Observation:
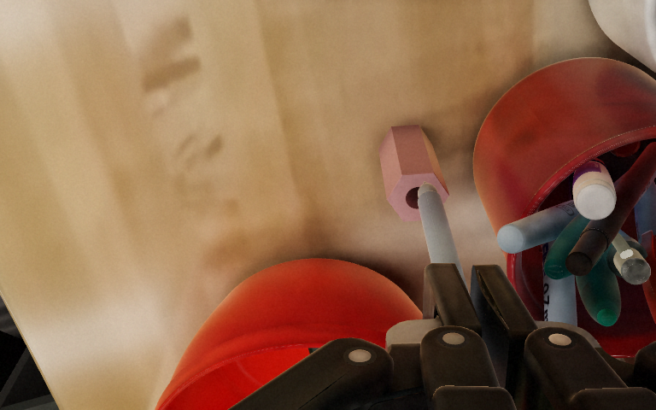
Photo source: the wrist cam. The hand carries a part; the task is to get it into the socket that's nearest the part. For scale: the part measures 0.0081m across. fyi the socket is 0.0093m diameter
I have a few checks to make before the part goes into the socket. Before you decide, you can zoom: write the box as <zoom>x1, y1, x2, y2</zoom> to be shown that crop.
<zoom>370, 120, 490, 240</zoom>
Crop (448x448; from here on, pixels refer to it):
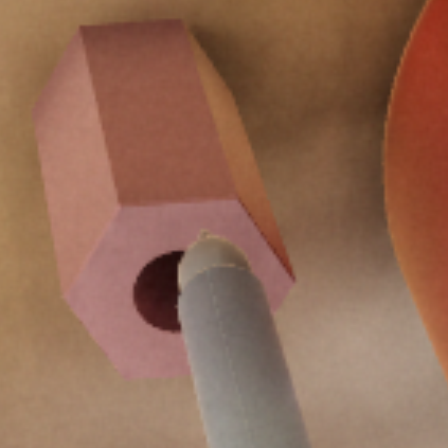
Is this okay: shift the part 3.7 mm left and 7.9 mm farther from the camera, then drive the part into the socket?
Yes. It's already straight, so go ahead.
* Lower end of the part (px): [203, 231]
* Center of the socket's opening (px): [179, 291]
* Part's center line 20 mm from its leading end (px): [231, 337]
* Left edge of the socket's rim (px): [134, 303]
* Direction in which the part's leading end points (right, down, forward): [0.01, -0.50, 0.87]
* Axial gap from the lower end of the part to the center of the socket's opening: 3.7 mm
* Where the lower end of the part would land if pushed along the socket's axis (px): [198, 213]
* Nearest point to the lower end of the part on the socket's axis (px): [184, 310]
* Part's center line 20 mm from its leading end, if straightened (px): [233, 337]
